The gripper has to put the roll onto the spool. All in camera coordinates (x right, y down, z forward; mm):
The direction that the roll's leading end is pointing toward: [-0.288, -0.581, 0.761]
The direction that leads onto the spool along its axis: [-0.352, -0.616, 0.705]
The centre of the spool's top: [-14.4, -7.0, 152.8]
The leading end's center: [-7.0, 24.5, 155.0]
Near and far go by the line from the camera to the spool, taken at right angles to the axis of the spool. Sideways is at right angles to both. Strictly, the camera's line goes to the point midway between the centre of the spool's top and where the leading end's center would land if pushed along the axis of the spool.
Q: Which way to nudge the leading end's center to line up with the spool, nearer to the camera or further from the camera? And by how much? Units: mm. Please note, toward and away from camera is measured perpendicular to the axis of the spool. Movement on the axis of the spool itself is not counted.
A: 24.3 mm nearer

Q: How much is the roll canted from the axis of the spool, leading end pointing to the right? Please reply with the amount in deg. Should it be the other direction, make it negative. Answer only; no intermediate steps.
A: 3

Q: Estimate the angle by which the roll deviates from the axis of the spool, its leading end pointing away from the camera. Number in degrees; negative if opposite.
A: 5
